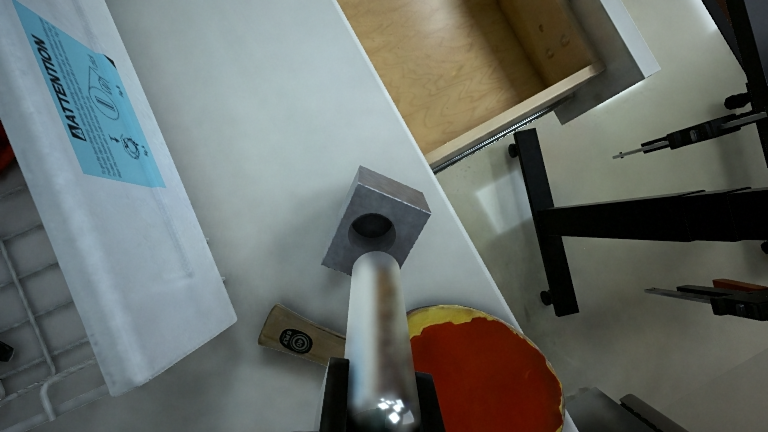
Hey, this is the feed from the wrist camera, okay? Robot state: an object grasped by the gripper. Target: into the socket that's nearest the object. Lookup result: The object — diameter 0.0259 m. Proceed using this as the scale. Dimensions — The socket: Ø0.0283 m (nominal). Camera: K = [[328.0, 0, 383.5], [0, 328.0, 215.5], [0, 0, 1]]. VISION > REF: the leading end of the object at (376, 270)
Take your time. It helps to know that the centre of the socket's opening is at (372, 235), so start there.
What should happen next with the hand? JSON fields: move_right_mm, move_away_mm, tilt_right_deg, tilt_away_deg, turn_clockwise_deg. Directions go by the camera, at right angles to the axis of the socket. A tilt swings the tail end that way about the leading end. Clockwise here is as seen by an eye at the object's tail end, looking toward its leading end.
{"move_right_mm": -1.9, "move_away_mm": -11.7, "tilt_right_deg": 0, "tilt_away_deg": -1, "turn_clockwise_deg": 0}
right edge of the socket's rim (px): (396, 234)
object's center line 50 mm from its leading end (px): (377, 338)
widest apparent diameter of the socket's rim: 48 px
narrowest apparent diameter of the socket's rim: 43 px
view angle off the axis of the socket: 26.9°
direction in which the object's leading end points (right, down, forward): [-0.04, -0.41, 0.91]
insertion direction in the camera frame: [-0.04, -0.40, 0.92]
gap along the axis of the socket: 19.5 mm
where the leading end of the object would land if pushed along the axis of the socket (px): (375, 252)
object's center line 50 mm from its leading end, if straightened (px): (377, 337)
